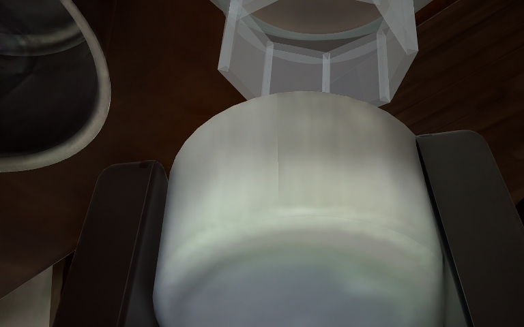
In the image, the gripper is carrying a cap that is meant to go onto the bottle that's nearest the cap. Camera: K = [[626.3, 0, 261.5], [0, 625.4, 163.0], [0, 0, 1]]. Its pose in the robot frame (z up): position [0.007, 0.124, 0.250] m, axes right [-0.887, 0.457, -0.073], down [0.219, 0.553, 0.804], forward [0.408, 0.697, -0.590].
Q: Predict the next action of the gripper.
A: Tilt the cap's tail end 4° to the left and 11° further from the camera, pivoting on its leading end. Move the cap 1.0 mm to the right and 5.2 mm nearer to the camera. Then push it straight on.
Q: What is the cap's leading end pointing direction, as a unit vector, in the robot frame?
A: [0.14, 0.15, -0.98]
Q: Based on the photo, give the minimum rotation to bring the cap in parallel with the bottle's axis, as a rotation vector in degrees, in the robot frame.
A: [-9, 8, 0]
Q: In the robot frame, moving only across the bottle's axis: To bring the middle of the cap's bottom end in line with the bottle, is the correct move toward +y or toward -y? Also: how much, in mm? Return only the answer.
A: -y, 4.3 mm
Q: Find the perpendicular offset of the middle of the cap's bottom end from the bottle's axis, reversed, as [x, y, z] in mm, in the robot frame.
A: [-3.2, -4.3, 0.0]
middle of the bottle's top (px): [313, 61]
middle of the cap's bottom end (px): [299, 196]
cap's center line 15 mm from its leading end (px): [305, 306]
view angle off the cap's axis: 45°
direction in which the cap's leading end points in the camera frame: [0.01, -0.67, 0.74]
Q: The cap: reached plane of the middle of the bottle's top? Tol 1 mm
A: no
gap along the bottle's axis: 16.6 mm
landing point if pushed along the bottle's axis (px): [304, 89]
